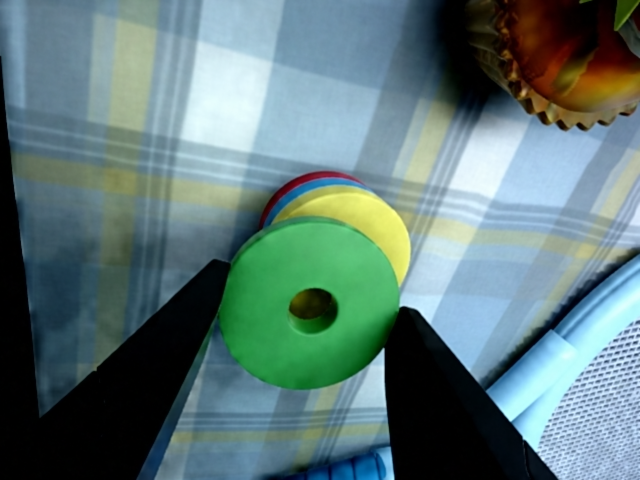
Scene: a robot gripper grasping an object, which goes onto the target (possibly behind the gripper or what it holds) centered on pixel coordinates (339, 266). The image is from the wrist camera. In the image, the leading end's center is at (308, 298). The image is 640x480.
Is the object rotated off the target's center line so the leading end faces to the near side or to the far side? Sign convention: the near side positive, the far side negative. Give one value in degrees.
-10.6

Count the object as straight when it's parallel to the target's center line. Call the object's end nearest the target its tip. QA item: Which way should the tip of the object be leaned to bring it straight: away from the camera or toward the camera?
The tip should be leaned 10.6° toward the camera.
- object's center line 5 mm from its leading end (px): (311, 306)
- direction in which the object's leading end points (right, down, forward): [-0.17, -0.25, 0.95]
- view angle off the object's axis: 25.6°
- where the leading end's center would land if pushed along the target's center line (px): (302, 277)
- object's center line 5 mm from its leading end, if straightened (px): (312, 309)
